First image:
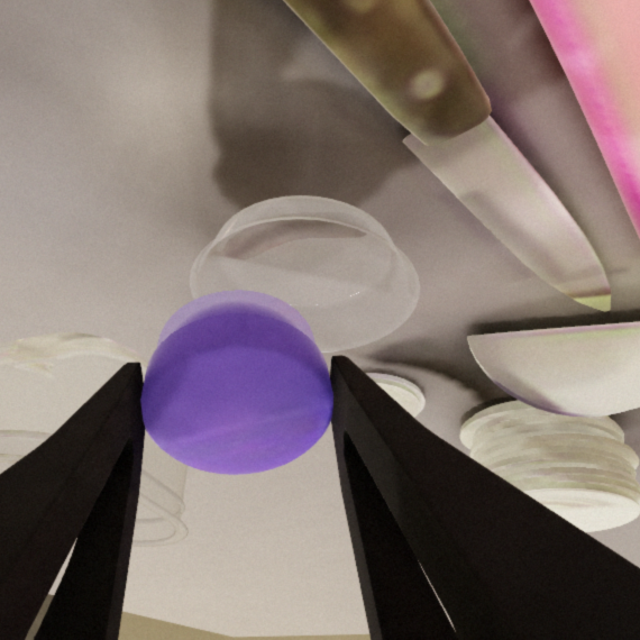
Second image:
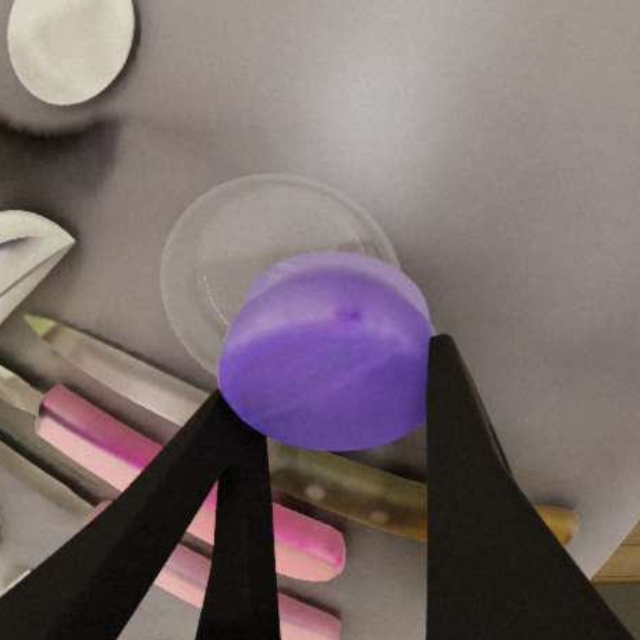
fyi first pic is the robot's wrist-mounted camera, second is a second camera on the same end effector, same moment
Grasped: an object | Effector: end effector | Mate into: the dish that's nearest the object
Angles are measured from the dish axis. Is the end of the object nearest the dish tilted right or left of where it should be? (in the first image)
left
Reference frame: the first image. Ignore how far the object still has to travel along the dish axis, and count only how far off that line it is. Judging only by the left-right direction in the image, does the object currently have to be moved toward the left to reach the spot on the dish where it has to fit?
No
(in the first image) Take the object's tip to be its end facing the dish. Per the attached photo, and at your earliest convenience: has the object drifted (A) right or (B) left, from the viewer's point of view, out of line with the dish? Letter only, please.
B
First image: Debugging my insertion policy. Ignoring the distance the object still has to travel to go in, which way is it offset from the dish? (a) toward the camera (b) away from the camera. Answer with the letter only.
a
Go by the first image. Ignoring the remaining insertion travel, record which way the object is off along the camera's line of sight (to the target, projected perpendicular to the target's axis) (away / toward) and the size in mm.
Toward, 2 mm
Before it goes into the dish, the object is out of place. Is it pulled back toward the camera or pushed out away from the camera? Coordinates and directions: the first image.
Pulled back
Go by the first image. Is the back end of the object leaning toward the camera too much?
Yes
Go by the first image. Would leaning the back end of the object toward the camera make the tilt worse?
Yes
